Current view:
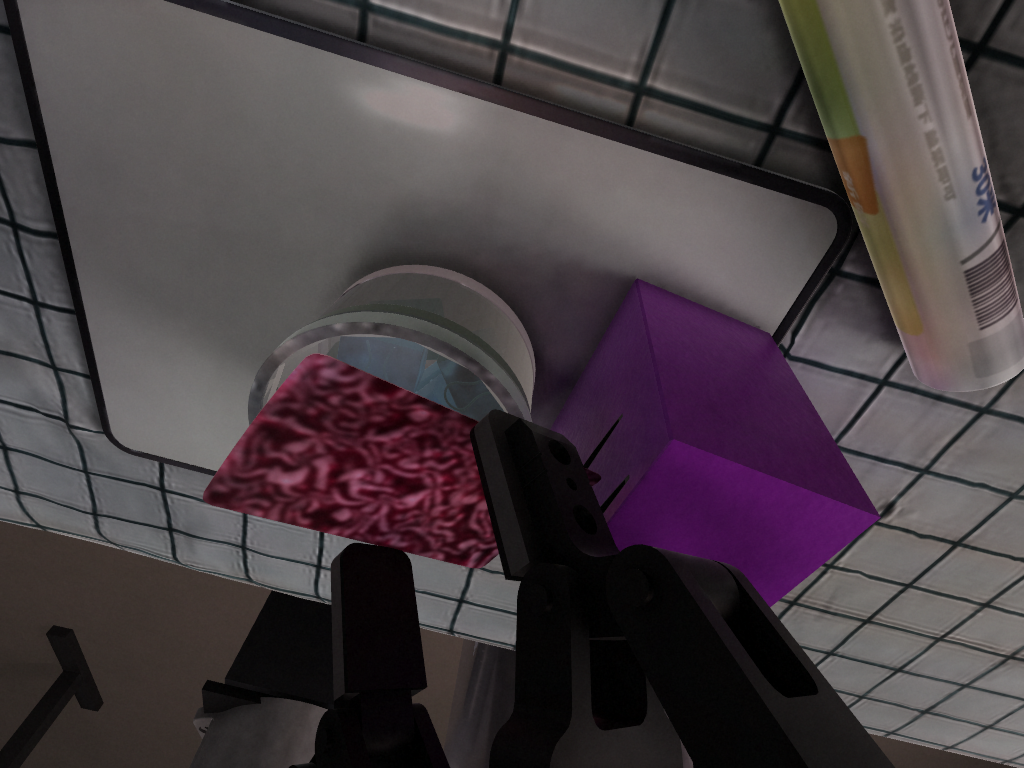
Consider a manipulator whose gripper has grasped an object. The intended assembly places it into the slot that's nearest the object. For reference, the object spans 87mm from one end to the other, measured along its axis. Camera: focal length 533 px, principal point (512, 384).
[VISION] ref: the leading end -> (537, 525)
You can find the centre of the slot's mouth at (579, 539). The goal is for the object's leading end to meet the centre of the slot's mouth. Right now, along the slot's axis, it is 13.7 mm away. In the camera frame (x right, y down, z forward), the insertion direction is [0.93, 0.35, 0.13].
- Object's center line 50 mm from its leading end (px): (397, 477)
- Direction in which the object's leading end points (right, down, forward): [0.74, 0.39, 0.55]
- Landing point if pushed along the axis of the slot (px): (578, 539)
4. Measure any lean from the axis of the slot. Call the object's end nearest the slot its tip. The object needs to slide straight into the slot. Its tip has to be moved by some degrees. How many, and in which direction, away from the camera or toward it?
27 degrees, toward the camera.
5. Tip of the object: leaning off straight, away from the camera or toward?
Away
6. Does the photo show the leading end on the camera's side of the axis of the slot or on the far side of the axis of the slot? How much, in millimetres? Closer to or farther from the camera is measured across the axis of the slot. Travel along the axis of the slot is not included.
Far side, 0.4 mm
